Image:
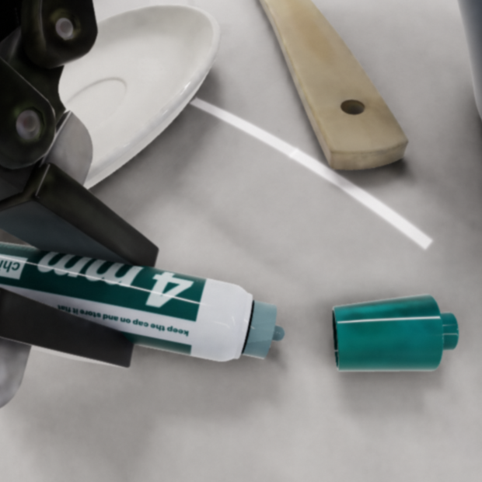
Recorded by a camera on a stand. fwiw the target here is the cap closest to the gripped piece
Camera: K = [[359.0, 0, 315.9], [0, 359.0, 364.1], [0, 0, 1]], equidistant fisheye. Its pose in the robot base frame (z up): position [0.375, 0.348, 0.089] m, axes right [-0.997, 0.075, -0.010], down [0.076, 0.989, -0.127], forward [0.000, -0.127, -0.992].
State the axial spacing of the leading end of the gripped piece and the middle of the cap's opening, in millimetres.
11 mm
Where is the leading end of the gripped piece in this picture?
[284, 335]
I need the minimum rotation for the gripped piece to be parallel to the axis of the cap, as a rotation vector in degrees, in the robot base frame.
[0, 20, 13]
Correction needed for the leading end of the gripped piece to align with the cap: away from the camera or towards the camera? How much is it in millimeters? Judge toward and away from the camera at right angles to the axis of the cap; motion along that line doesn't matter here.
Hard to tell from this view: probably between 6 mm towards and 10 mm away. I'd look again from closer, or from another side.
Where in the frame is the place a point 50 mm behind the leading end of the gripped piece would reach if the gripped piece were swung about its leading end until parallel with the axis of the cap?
[97, 353]
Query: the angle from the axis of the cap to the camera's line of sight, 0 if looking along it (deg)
87°
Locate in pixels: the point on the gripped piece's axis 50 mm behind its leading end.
[74, 292]
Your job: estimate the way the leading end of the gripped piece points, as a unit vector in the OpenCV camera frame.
[0.93, 0.19, 0.30]
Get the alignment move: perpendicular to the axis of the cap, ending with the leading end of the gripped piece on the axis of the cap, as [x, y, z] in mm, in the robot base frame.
[0.0, 1.9, 0.4]
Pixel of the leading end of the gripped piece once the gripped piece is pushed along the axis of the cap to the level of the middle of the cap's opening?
[334, 331]
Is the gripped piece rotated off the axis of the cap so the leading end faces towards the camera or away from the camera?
away
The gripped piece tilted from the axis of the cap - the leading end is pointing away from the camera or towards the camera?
away
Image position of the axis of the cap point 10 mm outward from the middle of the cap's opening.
[291, 342]
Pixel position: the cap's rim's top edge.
[333, 309]
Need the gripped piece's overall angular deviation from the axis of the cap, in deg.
23°
